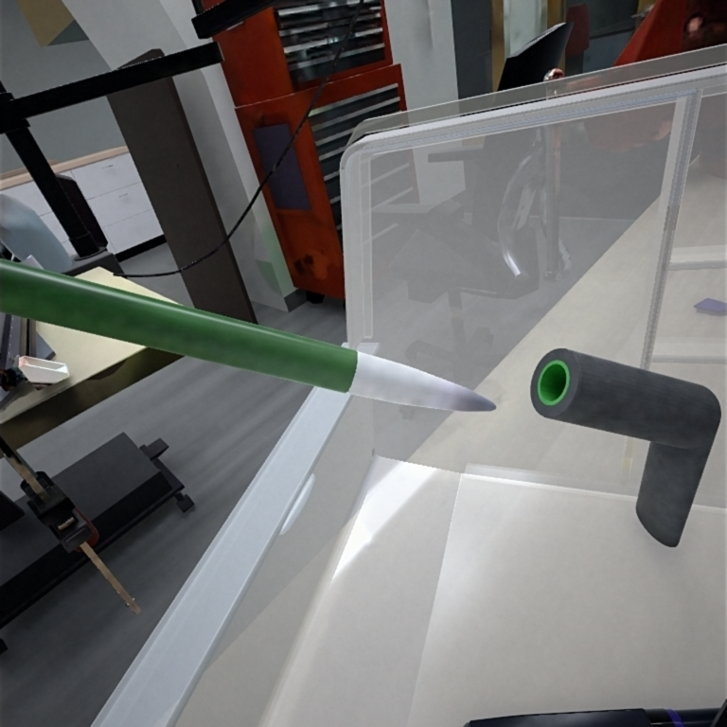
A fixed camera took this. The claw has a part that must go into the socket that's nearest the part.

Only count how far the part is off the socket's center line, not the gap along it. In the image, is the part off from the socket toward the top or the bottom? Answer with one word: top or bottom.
bottom

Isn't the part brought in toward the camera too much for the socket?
Yes
